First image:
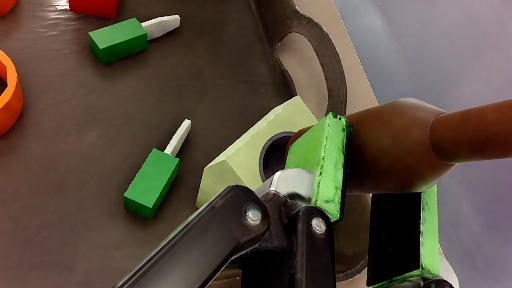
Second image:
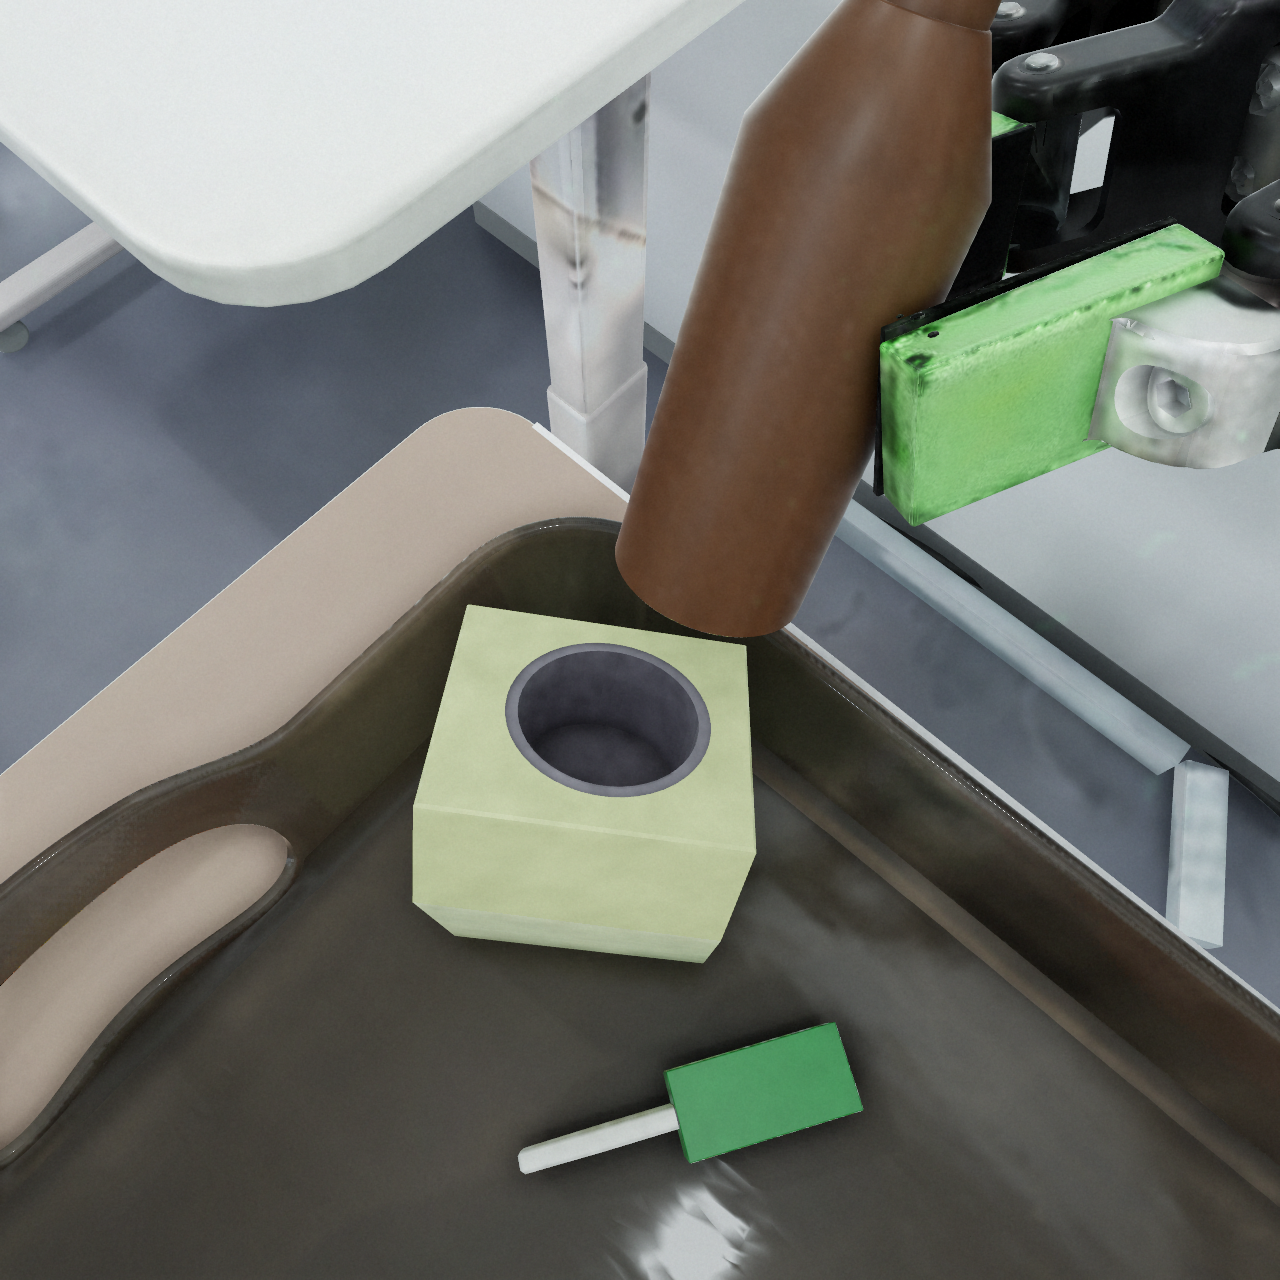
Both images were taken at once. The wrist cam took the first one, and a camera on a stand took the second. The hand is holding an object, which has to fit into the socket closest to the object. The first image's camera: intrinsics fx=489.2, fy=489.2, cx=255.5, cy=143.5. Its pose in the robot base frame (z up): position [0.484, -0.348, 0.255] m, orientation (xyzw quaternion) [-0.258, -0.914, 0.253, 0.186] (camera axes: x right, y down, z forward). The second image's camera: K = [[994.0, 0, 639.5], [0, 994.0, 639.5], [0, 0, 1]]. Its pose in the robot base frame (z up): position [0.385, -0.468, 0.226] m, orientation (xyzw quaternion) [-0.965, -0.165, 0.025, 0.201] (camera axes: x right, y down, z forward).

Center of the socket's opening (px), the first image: (291, 167)
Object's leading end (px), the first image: (315, 160)
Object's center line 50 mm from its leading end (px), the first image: (395, 147)
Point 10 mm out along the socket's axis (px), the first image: (302, 164)
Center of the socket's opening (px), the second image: (609, 714)
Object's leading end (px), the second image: (708, 572)
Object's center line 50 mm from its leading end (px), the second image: (839, 228)
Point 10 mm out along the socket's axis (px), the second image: (617, 673)
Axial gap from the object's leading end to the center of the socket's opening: 36.8 mm
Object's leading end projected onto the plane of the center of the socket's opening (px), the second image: (664, 740)
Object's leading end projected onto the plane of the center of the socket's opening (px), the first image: (273, 173)
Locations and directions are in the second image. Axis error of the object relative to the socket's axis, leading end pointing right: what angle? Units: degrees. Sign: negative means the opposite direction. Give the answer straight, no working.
-5.2
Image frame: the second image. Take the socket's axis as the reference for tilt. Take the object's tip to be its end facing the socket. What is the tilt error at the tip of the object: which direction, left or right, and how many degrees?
Left, 5.2°
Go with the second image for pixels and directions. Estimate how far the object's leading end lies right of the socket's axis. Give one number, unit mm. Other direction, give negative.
+10.2
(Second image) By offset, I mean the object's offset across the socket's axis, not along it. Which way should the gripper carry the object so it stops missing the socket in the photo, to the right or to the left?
It should carry it to the left.
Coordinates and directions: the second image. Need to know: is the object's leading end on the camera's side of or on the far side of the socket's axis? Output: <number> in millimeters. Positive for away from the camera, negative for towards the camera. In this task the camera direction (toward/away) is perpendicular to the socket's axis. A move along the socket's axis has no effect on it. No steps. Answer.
-2.9
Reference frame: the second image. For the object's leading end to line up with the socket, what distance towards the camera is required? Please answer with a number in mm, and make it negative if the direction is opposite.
-2.9
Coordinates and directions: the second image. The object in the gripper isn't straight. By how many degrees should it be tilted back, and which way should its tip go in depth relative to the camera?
2.4°, tip away from the camera
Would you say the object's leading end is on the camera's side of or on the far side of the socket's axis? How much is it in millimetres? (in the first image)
Camera's side, 10.6 mm
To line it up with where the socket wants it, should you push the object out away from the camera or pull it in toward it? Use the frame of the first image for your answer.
Push out
